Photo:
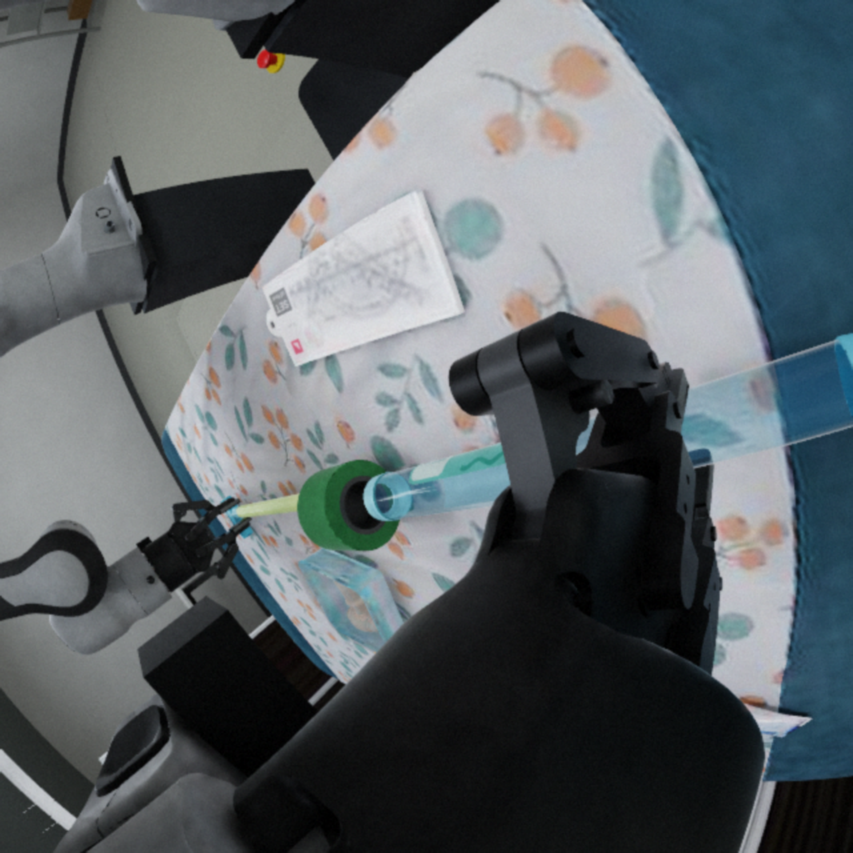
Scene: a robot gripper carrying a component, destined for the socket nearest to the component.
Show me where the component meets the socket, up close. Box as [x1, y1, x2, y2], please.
[270, 350, 550, 630]
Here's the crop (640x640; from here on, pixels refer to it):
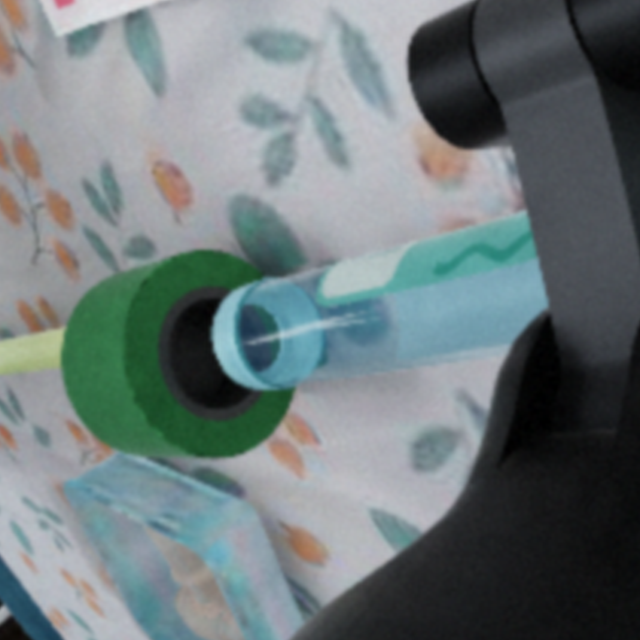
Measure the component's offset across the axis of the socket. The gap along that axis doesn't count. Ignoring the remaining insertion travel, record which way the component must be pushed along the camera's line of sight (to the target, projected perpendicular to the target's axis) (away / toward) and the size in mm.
Away, 5.2 mm
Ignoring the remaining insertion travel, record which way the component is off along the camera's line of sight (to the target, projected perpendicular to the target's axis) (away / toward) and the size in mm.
Toward, 5.2 mm
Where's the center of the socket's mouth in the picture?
(216, 353)
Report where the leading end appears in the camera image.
(253, 338)
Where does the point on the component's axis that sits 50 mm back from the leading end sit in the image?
(366, 316)
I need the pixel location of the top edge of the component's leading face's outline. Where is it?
(244, 287)
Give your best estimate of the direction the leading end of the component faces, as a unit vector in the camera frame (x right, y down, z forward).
[-0.66, 0.24, 0.72]
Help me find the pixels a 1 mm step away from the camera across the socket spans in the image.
2.6
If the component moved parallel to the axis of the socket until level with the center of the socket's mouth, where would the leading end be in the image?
(201, 346)
